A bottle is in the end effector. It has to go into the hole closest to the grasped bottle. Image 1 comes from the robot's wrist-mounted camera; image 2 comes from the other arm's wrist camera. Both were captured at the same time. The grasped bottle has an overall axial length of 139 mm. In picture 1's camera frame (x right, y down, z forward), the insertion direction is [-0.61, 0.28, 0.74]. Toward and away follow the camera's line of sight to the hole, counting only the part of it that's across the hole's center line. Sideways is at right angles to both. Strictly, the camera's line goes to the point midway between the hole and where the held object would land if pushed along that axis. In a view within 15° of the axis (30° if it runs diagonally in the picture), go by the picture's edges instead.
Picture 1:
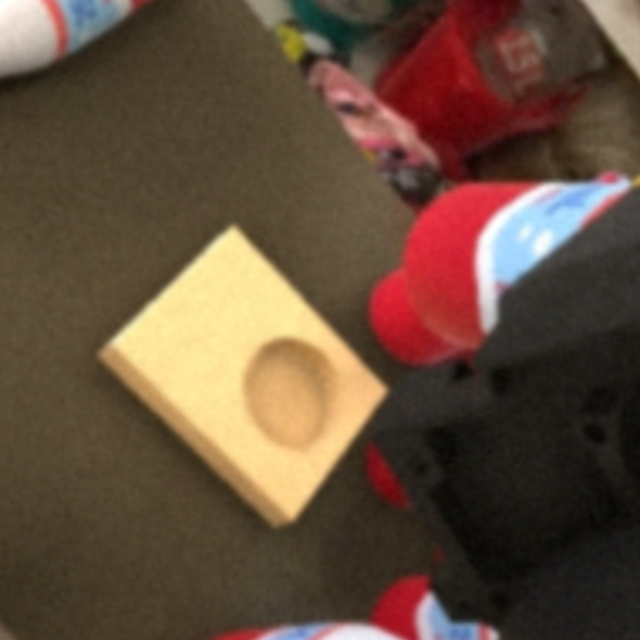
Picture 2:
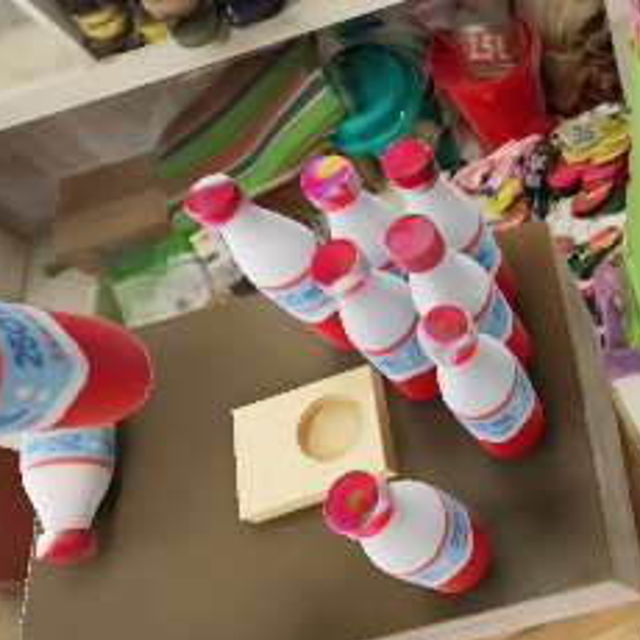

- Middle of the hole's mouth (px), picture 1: [294, 393]
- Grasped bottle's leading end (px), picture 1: [469, 263]
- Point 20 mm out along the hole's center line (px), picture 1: [320, 380]
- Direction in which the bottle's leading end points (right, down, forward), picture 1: [-0.45, -0.14, 0.88]
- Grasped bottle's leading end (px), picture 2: [96, 372]
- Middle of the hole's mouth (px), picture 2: [329, 426]
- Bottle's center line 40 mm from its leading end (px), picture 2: [22, 369]
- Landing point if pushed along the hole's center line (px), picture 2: [306, 457]
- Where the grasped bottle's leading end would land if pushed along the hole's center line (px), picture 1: [243, 387]
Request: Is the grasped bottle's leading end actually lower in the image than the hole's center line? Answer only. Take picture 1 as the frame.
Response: No
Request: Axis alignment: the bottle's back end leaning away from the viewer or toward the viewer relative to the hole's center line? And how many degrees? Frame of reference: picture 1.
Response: Toward, 21 degrees
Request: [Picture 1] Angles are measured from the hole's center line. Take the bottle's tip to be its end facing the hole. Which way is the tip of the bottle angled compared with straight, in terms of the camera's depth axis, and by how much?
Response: Away from the camera, 21°
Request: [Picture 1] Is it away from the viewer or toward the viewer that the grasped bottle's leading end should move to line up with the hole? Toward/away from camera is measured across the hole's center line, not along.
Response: Away
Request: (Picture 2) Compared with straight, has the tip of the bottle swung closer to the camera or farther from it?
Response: farther
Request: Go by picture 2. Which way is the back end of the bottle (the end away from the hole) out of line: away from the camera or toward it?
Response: Toward it
